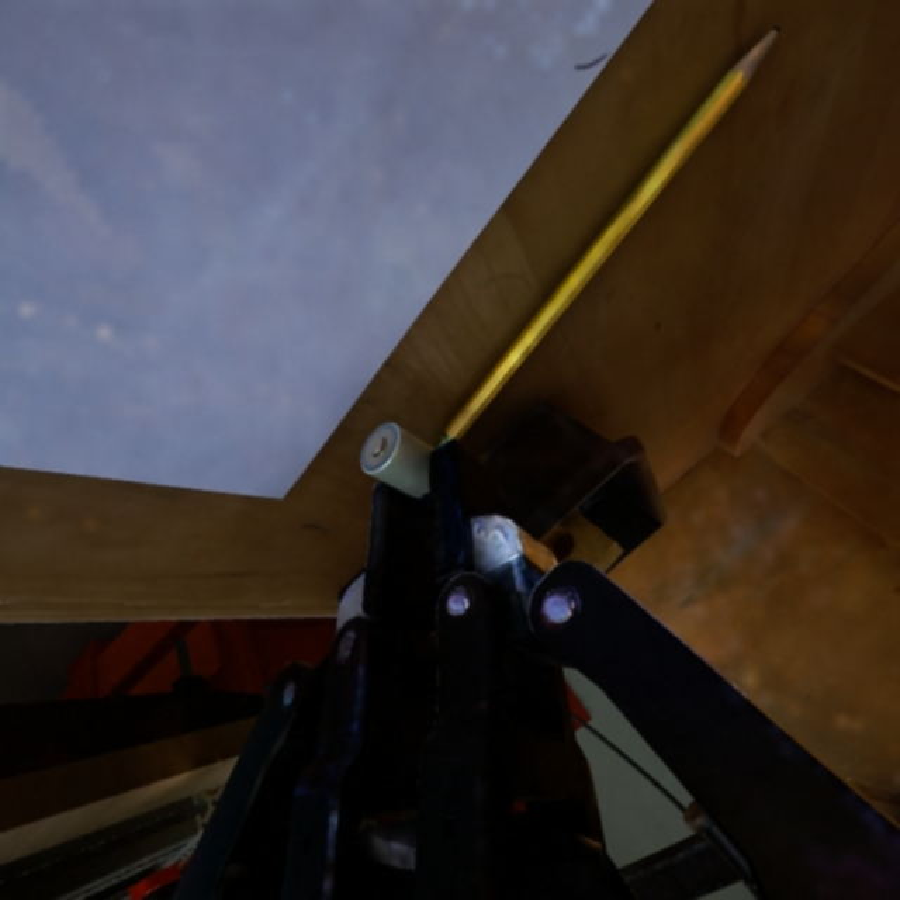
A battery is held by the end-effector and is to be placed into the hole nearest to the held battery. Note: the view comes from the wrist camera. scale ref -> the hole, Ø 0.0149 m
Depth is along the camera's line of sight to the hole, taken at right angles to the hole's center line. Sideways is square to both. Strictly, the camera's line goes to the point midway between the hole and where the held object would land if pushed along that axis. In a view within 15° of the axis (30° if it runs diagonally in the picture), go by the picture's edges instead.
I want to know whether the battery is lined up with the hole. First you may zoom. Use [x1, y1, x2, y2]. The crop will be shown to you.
[410, 400, 690, 680]
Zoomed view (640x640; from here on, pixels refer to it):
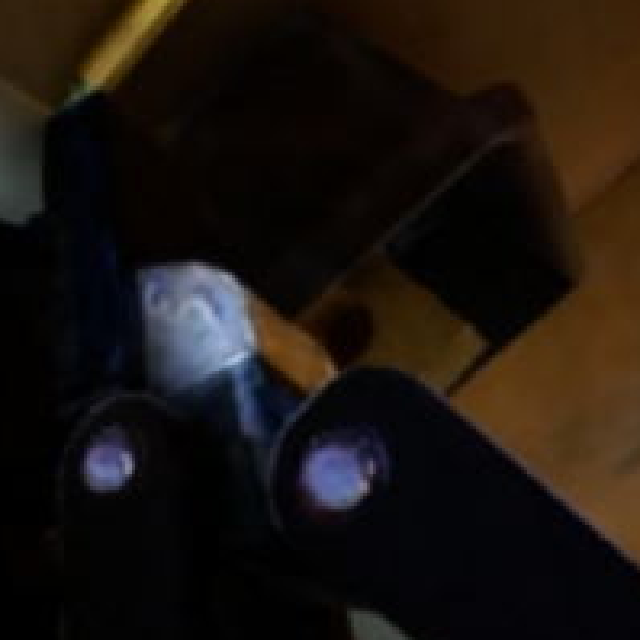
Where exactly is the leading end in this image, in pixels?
x=184, y=257
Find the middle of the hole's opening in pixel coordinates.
x=332, y=325
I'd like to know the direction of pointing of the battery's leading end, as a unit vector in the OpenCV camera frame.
[0.63, 0.43, 0.65]
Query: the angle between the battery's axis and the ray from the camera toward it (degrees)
40°
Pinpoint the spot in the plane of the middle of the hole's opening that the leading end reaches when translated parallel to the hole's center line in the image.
x=298, y=318
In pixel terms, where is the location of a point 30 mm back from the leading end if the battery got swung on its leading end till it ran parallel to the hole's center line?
x=85, y=203
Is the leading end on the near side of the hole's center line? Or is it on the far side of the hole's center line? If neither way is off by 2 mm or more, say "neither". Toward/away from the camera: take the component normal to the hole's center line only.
far side
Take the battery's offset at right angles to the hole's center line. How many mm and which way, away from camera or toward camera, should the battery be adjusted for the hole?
6.4 mm toward the camera.
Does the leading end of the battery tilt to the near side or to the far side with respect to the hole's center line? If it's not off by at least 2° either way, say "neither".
near side
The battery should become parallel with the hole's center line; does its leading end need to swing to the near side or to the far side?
far side
